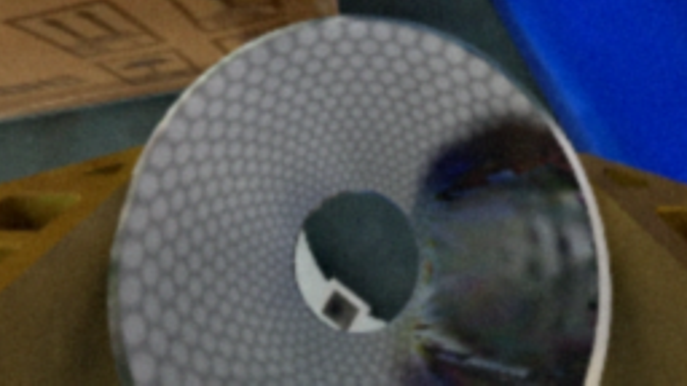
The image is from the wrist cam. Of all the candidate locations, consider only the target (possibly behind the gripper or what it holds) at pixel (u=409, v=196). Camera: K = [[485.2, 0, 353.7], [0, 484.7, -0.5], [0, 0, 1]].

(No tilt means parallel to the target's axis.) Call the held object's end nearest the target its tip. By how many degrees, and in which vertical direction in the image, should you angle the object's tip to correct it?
10° up
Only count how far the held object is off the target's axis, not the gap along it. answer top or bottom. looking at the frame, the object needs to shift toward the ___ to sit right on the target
top
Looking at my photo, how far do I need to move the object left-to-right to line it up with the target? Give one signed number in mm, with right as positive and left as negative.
+14.2 mm
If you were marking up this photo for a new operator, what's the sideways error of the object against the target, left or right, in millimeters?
Left, 14.2 mm
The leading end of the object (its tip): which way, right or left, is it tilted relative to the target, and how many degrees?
Left, 4°
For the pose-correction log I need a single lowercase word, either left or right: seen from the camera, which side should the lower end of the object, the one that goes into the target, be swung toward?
right
